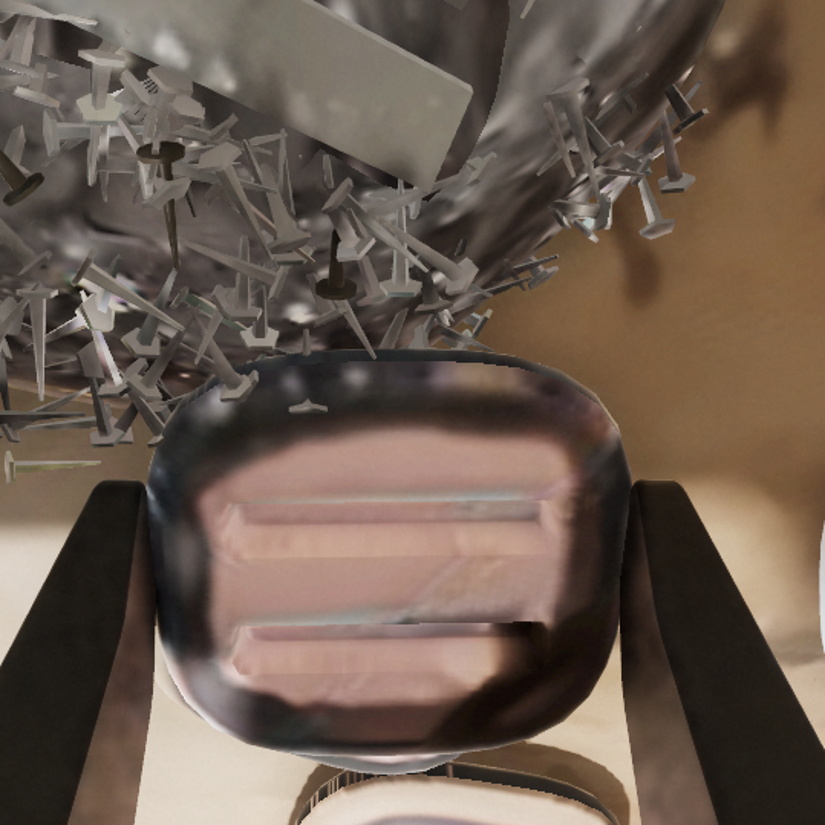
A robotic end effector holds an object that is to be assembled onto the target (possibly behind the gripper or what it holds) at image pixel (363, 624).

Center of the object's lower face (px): (389, 547)
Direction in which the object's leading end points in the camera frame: [-0.04, -0.56, 0.83]
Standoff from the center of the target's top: 10 mm
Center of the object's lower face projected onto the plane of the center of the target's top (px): (385, 487)
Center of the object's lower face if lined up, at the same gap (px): (365, 688)
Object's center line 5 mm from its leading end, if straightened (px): (390, 579)
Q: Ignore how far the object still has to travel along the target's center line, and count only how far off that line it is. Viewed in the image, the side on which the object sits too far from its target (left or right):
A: Right
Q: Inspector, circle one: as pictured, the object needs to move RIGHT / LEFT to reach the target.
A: Left
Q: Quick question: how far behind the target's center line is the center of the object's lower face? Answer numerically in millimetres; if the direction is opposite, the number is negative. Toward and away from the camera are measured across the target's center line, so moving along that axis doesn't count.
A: -18
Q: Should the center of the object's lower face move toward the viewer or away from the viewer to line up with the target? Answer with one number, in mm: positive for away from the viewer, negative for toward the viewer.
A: 18
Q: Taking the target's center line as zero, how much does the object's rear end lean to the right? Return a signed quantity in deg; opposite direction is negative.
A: 0
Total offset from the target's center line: 18 mm
